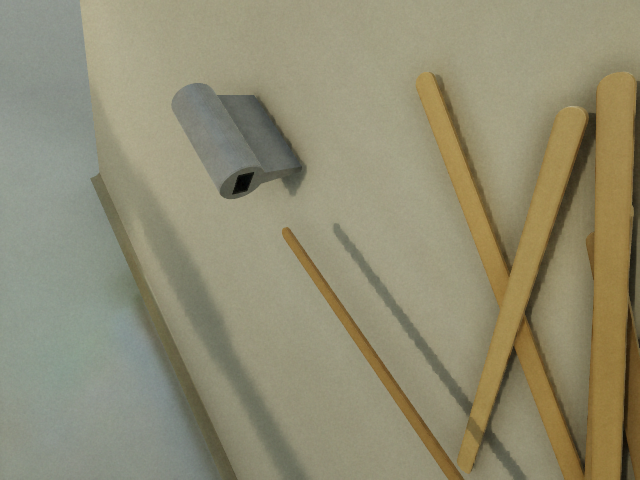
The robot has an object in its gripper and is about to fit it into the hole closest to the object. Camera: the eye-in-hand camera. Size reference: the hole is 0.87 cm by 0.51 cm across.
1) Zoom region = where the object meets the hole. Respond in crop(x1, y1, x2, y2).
crop(190, 130, 370, 310)
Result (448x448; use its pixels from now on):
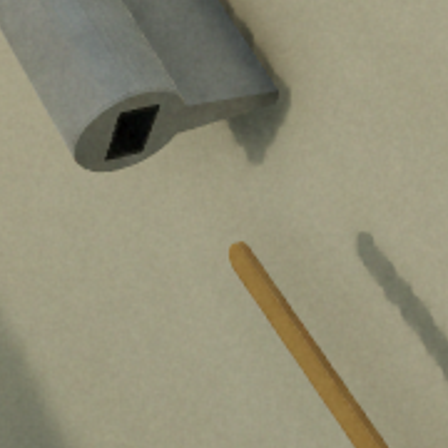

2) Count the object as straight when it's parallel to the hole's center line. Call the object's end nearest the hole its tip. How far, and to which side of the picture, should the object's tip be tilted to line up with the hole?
3° to the right

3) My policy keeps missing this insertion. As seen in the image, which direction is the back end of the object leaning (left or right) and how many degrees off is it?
Right, 3 degrees

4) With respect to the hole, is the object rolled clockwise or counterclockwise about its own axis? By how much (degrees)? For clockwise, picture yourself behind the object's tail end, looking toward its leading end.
Can't tell exactly from this view: somewhere between 3 degrees clockwise and 29 degrees counterclockwise. I'd look again from closer, or from another side.

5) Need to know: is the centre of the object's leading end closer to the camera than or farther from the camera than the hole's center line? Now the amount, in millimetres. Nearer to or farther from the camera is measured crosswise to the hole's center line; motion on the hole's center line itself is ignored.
0.8 mm closer

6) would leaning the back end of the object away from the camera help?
yes
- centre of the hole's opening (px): (131, 133)
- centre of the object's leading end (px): (233, 246)
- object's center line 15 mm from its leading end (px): (295, 337)
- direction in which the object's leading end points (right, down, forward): [-0.55, -0.77, 0.32]
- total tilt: 4 degrees
